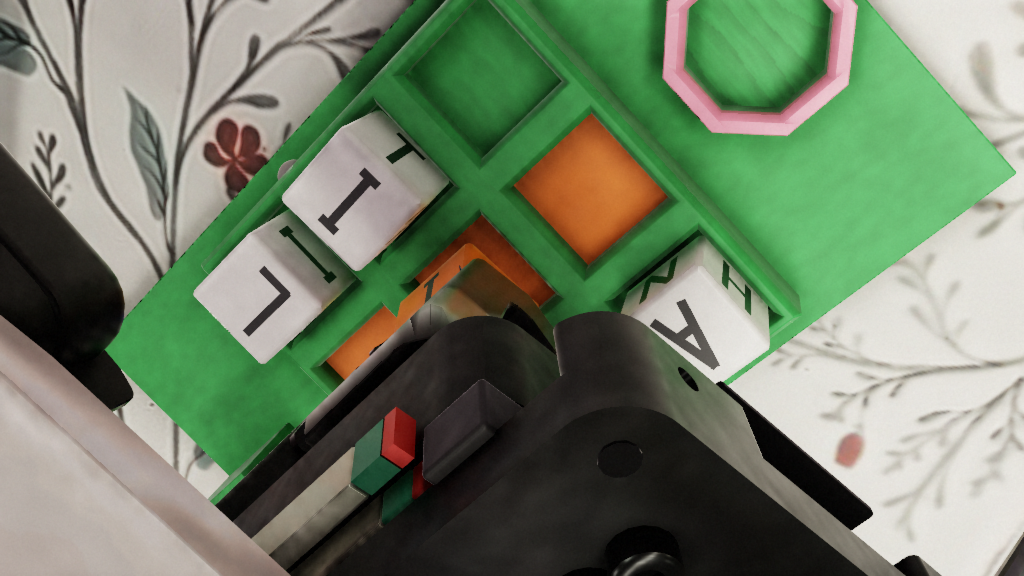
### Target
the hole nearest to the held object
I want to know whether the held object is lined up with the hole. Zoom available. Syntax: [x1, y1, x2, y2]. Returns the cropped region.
[270, 130, 610, 470]
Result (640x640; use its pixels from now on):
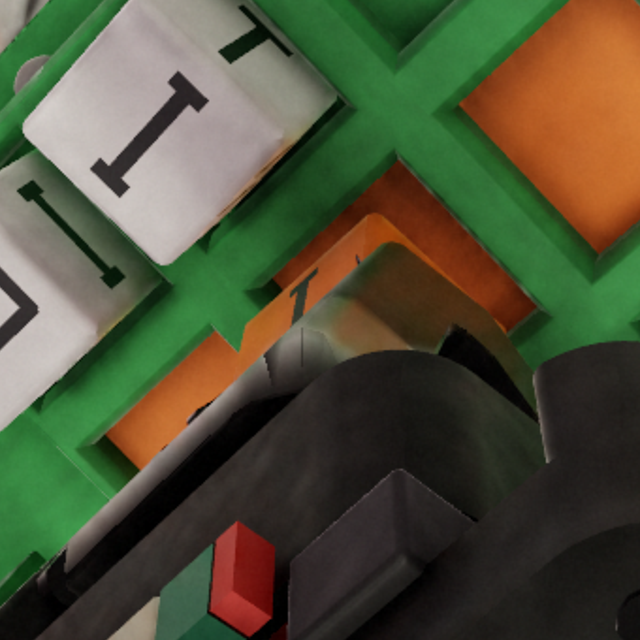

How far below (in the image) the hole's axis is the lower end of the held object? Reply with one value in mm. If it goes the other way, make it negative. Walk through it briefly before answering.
Leading end at (376, 328), hole at (394, 304)
Gap along the axis ≈ 4.3 mm
Pushed straight in, it lands at (386, 314)
Its miss has a component of 11.0 px toward the bottom of the picture
Scale that way ≈ 8.86 px/mm
Offset = 11.0 / 8.86 = 1.2 mm
Final answer: 1.2

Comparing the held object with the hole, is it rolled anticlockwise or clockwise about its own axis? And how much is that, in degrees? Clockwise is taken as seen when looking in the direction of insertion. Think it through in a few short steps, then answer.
Across its leading end, its midline runs from (306, 266) to (443, 388)
Matched to the hole, that would run from (305, 267) to (444, 386)
So it's rolled about 1° clockwise
Final answer: 1° clockwise

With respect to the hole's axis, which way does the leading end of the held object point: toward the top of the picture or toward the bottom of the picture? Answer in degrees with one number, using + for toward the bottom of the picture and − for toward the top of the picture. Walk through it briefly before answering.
Leading end at (376, 328)
10 mm back along its center line: (371, 375)
If it were straight, that would be at (350, 363)
The difference has a component of 12.2 px toward the bottom of the picture
At about 9.35 px/mm, that's 12.2 / 9.35 = 1.3 mm
Its tail end leans asin(1.3 / 10) = 7° that way, so its leading end points toward the top of the picture
Final answer: -7

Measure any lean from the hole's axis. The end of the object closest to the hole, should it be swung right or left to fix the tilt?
It should be swung right.

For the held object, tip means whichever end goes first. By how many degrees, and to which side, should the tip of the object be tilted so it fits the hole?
12° to the right
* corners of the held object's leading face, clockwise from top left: (240, 326), (375, 204), (512, 330), (377, 444)
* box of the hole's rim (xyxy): [245, 152, 549, 447]
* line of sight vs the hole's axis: 25°
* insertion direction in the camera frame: [0.22, -0.33, 0.92]
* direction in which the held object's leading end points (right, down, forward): [0.01, -0.46, 0.89]
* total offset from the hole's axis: 1.6 mm
